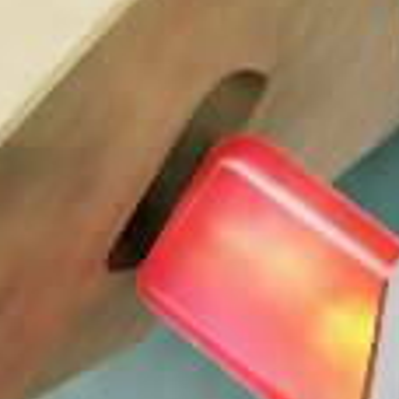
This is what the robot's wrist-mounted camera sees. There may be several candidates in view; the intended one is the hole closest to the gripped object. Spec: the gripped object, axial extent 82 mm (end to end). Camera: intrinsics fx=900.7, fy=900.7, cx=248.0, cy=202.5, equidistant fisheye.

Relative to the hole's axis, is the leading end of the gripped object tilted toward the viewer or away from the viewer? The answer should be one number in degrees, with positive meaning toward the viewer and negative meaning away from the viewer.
1
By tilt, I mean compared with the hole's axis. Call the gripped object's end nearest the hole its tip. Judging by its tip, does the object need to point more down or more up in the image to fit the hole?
up
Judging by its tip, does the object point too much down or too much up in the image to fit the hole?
down
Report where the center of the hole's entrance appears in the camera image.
(185, 176)
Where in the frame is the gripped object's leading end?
(182, 206)
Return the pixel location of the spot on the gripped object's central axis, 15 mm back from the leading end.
(287, 290)
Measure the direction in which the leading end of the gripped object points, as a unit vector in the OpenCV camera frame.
[-0.77, -0.60, 0.23]
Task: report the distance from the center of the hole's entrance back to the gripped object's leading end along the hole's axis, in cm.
0.22 cm
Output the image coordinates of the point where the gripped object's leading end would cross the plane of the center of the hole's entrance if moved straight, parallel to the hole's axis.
(168, 194)
